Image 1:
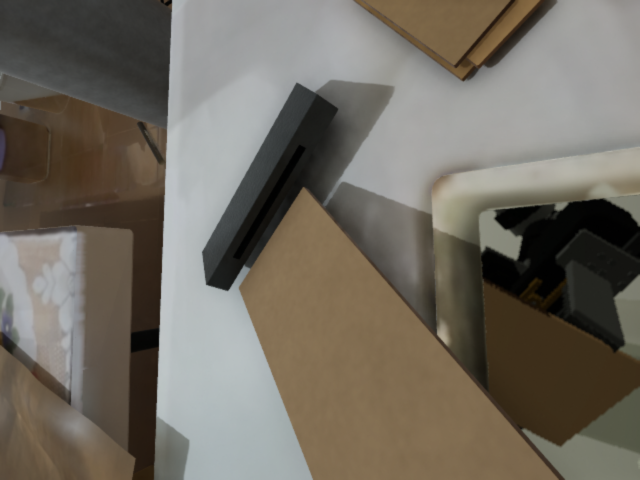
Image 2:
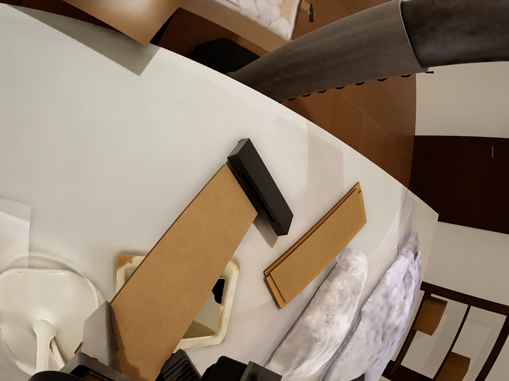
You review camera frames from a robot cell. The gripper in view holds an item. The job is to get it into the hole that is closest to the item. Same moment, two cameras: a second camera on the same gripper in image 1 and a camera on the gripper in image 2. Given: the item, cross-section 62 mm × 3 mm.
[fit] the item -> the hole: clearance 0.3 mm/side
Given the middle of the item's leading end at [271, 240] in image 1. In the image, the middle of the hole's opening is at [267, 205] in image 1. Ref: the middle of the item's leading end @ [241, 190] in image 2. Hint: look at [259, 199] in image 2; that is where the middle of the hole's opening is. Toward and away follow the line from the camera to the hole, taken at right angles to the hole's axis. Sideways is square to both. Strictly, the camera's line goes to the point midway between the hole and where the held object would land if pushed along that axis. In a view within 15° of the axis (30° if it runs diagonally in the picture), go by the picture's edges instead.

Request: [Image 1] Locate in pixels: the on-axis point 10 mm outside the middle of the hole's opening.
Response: [272, 215]

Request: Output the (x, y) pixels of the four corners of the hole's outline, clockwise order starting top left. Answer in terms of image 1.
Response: [299, 144], [306, 148], [239, 259], [232, 257]

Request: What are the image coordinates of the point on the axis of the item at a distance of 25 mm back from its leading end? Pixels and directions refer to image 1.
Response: [289, 271]

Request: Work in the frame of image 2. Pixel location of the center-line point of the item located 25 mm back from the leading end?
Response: [229, 207]

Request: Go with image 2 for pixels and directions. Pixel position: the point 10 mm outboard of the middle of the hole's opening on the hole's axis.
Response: [255, 206]

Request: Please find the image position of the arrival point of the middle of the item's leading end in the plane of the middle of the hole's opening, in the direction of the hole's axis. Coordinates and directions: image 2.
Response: [241, 189]

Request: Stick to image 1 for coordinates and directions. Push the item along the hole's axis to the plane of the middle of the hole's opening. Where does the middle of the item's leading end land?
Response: [271, 239]

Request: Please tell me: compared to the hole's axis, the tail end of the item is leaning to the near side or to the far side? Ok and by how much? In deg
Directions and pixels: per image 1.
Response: 5.3 deg to the far side

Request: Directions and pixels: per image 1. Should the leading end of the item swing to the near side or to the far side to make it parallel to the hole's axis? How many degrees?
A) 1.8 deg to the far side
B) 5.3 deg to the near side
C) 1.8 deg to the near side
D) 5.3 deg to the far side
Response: D

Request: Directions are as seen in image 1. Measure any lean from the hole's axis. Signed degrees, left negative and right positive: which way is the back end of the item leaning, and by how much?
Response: +4.0°

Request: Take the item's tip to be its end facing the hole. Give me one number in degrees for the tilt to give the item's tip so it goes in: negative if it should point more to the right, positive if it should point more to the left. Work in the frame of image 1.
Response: -4.0°

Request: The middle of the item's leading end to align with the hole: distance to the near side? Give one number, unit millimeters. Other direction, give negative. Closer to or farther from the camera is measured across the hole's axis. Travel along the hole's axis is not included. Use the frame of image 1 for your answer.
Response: +18.1

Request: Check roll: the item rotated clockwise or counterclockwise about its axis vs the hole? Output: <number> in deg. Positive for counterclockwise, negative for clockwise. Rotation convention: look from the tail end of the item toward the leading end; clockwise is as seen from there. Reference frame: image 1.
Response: -1.1

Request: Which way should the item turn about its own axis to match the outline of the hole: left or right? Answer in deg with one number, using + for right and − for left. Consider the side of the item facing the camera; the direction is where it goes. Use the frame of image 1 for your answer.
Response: -1.1
